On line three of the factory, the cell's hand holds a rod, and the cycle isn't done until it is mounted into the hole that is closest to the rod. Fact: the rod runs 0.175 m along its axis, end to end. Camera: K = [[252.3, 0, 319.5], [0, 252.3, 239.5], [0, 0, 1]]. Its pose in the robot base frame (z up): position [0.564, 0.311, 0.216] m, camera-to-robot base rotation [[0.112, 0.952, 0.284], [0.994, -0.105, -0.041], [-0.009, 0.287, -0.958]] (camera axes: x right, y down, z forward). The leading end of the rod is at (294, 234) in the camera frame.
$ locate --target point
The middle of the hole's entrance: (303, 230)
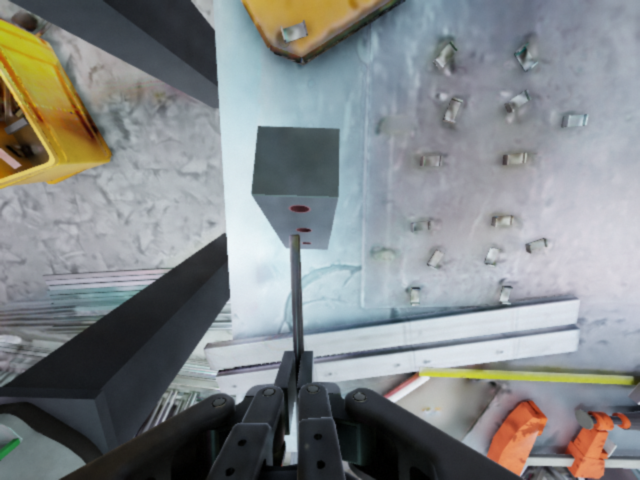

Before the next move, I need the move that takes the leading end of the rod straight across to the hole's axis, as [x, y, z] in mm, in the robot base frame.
[1.2, 5.1, -0.8]
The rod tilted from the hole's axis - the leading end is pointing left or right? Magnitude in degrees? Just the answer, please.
Left, 5°
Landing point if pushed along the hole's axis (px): (294, 229)
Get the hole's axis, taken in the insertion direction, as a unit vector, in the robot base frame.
[-0.86, 0.12, -0.50]
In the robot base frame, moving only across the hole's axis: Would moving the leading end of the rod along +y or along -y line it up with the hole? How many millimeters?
+y, 5.1 mm
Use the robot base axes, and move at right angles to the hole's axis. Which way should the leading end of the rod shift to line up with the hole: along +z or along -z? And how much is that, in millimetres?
Hard to tell from this view: probably between 9.0 mm -z and 2.0 mm +z. I'd look again from closer, or from another side.
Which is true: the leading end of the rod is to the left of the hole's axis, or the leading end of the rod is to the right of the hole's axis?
Left
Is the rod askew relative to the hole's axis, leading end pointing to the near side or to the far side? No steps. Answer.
Near side
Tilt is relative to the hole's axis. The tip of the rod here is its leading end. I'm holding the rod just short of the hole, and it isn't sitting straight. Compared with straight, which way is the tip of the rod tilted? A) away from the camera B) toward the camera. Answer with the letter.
B
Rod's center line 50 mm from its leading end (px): (297, 322)
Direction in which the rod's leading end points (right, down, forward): [-0.03, -1.00, -0.03]
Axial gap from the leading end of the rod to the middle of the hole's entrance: 2.9 mm
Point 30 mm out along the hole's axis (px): (301, 283)
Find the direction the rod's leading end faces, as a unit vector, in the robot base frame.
[-0.96, 0.07, -0.26]
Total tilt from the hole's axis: 15°
